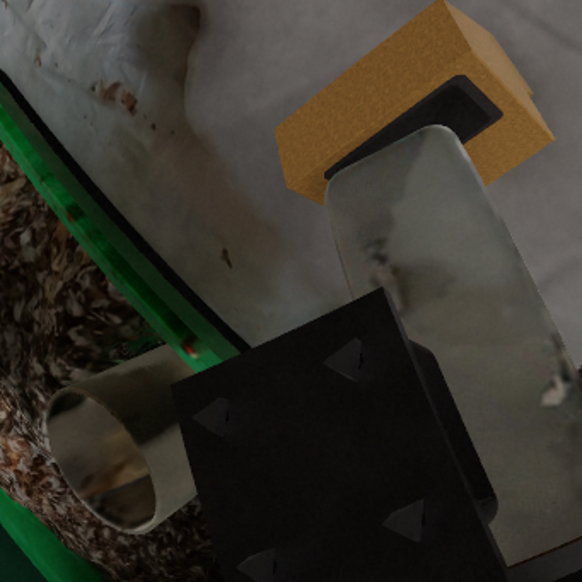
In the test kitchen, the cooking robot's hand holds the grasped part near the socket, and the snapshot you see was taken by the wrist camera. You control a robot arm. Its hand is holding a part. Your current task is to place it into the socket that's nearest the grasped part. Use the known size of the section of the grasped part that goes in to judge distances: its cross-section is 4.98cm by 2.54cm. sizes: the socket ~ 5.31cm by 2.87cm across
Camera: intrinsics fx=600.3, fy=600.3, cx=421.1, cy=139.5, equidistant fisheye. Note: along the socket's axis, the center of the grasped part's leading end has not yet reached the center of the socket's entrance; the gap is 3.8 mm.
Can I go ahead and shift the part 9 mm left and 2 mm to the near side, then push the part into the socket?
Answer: Not yet. That move goes the wrong way. Roll the part 14° counterclockwise, as seen from its tail end. Move the part 9 mm right and 2 mm to the near side. Then slide it straight in.
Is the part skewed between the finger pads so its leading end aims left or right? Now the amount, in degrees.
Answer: 1° right
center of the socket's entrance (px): x=414, y=144
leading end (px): x=393, y=165
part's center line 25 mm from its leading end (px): x=416, y=222
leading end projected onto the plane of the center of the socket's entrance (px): x=390, y=157
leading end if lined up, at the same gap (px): x=417, y=152
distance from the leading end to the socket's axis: 10 mm
